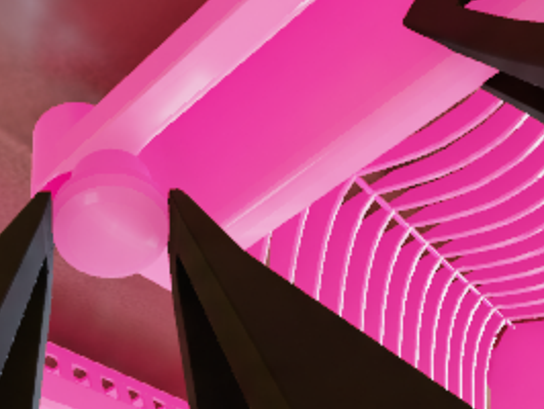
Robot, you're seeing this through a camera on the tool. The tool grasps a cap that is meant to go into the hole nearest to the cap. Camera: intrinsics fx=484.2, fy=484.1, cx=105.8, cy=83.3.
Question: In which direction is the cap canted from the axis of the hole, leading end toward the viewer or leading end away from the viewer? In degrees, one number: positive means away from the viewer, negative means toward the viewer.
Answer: 9

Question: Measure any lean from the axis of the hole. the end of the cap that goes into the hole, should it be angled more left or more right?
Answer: left

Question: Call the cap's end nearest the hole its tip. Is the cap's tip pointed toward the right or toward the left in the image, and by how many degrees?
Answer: Toward the right, 6°

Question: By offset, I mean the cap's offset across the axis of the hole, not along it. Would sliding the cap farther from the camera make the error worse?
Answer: No

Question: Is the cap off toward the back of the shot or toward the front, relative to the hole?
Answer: Toward the front

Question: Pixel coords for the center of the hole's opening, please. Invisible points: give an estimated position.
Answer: (79, 201)

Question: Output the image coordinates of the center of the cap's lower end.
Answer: (110, 183)

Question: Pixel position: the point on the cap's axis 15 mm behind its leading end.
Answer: (110, 220)

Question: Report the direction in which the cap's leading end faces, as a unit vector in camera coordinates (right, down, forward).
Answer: [0.01, -0.39, 0.92]

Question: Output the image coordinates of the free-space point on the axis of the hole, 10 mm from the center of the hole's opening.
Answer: (81, 227)

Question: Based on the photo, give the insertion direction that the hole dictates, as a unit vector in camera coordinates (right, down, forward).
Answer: [-0.11, -0.52, 0.85]

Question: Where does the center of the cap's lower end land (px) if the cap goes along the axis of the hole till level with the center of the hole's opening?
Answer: (108, 170)

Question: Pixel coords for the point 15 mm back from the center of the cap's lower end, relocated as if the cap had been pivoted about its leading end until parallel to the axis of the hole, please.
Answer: (117, 226)

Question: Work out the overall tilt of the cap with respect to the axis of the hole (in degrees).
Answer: 11°
